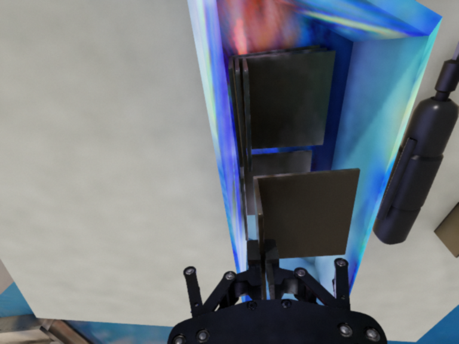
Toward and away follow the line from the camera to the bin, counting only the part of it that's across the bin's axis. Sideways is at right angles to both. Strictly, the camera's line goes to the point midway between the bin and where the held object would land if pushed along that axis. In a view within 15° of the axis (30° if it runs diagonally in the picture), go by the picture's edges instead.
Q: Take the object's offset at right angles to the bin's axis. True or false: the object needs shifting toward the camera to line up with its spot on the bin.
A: False
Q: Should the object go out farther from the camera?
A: Yes
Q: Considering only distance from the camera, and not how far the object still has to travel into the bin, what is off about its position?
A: It is too close to the camera
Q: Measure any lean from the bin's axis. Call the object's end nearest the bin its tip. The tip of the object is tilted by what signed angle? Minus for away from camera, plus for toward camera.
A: -4°
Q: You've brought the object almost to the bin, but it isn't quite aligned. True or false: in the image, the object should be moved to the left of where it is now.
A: False
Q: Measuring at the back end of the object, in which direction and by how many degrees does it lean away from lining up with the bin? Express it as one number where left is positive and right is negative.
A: -2°
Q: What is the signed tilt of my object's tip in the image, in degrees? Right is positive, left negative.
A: -2°
